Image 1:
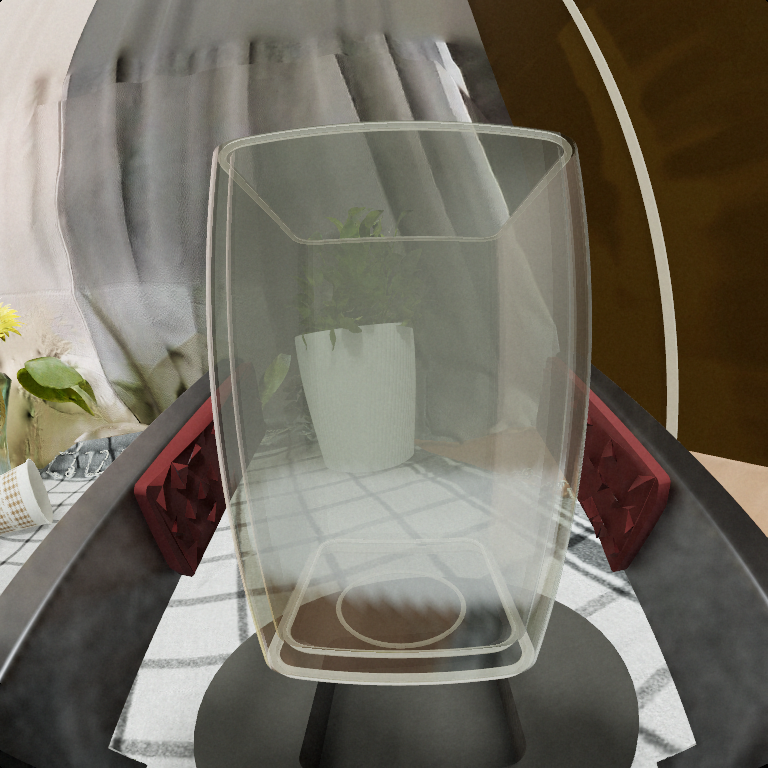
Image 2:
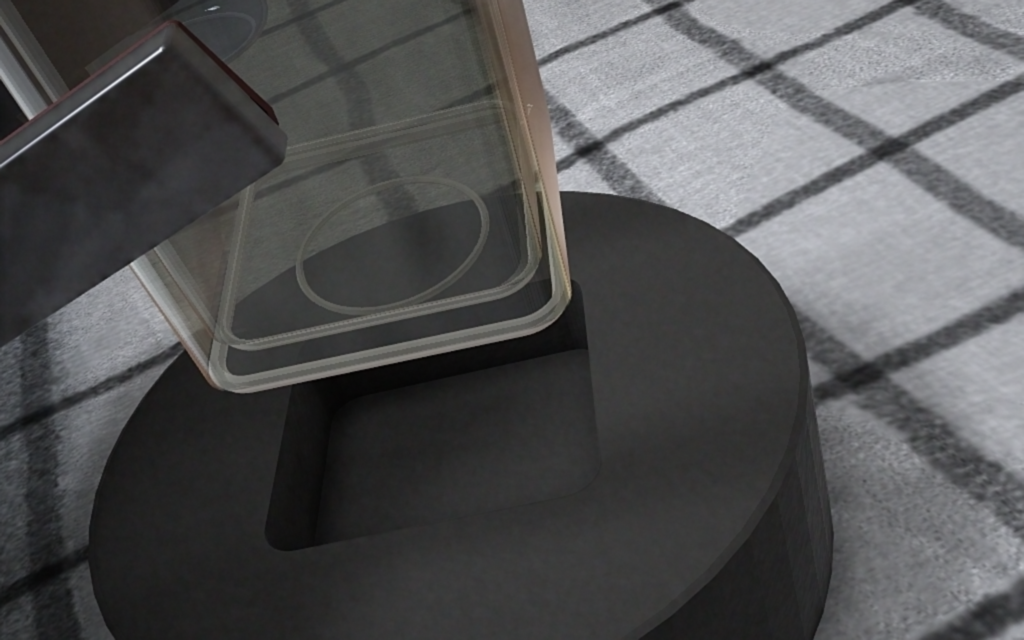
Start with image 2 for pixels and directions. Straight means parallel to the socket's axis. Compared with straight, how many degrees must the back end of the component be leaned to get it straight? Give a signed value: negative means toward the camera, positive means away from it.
+6°
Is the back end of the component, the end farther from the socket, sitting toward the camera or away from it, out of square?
Toward the camera
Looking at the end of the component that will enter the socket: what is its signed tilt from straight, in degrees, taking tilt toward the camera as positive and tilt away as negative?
-6°
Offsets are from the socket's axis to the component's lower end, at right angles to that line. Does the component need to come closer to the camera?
No.
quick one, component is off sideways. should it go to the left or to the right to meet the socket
to the left
